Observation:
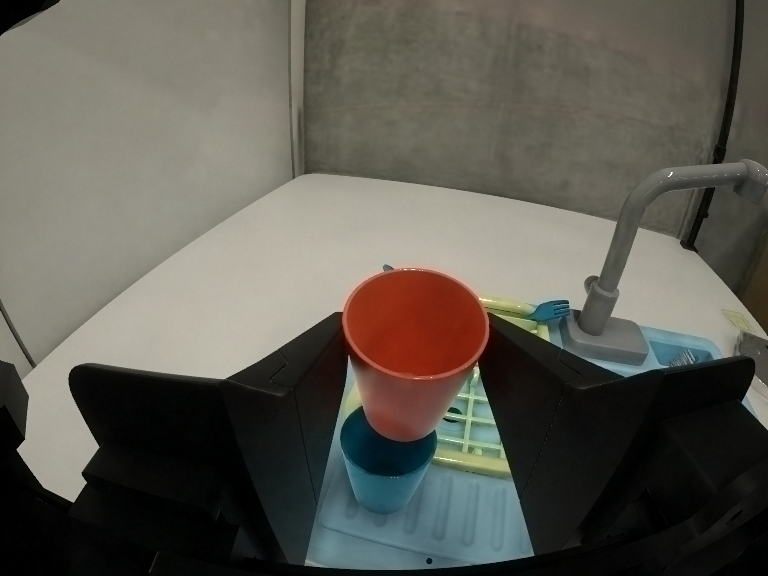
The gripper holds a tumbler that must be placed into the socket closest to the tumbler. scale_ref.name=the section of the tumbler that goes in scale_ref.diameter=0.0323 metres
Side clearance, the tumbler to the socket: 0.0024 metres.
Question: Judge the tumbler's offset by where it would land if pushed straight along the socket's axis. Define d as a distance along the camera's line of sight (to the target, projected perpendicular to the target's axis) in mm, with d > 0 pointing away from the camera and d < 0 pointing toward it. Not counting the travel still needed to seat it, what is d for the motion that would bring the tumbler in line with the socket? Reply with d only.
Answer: -3.2

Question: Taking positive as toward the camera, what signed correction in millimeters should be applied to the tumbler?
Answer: +3.2 mm

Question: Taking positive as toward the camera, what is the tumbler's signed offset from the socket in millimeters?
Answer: -3.2 mm

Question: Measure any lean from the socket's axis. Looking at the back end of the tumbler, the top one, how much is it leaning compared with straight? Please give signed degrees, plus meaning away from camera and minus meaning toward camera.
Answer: -11°

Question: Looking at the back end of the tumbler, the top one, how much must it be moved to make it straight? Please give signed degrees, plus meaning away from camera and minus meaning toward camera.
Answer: +11°

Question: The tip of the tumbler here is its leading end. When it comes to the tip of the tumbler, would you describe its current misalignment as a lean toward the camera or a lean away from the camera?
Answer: Away

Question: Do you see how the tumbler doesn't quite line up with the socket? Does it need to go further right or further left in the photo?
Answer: It needs to go further left.

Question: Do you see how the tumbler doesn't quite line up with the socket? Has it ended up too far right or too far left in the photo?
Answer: It's ended up too far right.
